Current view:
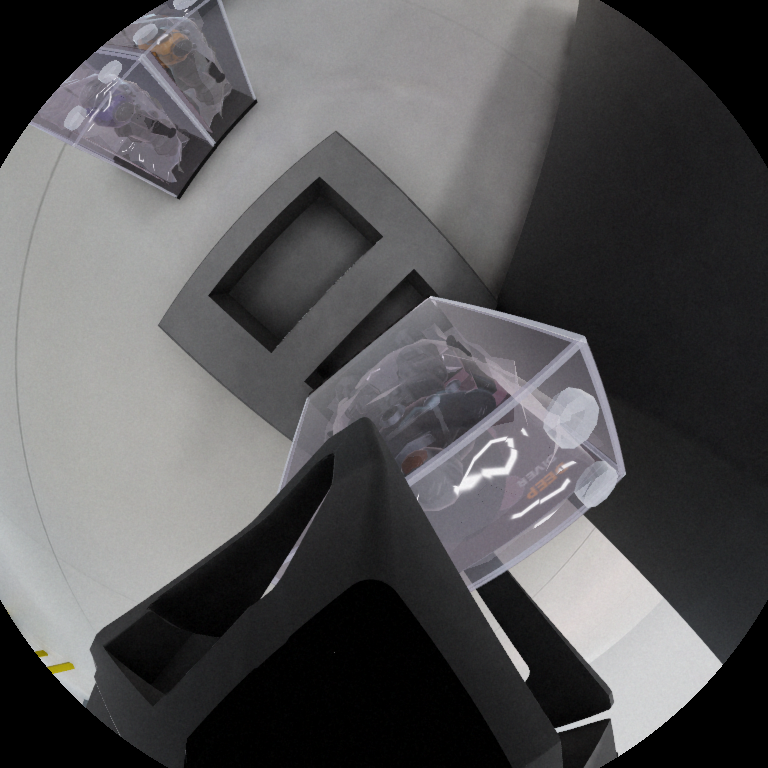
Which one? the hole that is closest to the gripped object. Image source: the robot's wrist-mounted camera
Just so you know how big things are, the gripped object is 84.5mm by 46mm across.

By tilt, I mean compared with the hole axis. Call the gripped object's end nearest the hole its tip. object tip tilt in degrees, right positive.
4
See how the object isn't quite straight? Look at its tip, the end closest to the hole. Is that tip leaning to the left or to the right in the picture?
Right
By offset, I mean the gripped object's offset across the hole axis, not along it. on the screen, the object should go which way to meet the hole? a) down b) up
b
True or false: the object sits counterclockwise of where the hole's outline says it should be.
False.
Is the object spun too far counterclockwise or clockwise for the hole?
Clockwise
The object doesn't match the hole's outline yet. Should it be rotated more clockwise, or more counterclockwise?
It should be rotated more counterclockwise.
